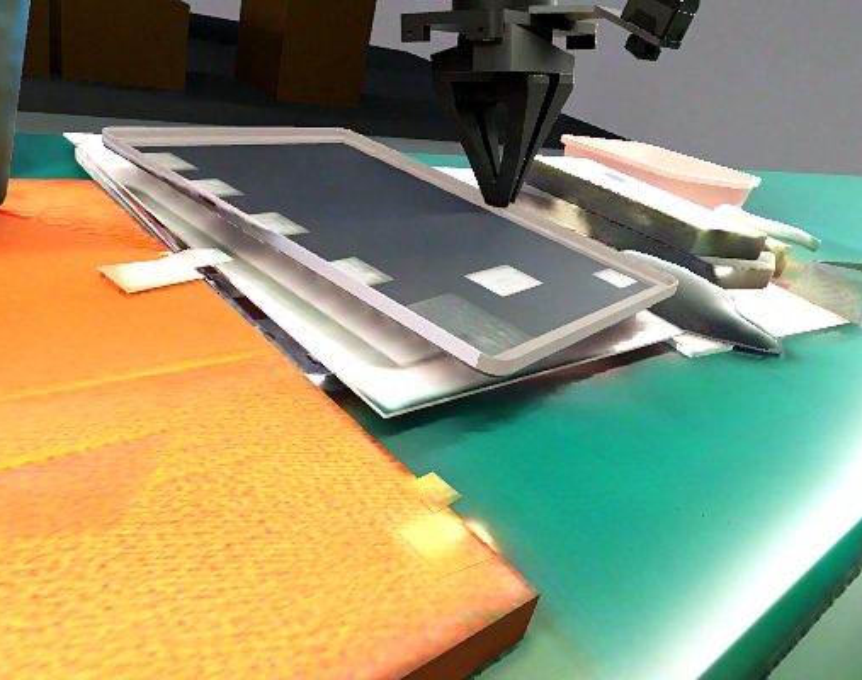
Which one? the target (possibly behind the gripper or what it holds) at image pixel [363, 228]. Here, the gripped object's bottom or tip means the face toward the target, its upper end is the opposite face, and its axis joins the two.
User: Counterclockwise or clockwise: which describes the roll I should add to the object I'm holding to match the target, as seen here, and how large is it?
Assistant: Clockwise, 9°.
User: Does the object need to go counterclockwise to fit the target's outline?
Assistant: No
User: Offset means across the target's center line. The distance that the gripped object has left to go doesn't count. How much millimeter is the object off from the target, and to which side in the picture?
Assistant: 14 mm to the right
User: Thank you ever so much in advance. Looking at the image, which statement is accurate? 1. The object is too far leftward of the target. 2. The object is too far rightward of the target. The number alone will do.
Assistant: 2
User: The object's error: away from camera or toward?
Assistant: Toward the camera.
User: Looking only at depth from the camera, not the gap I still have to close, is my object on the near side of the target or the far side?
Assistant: It's on the near side.
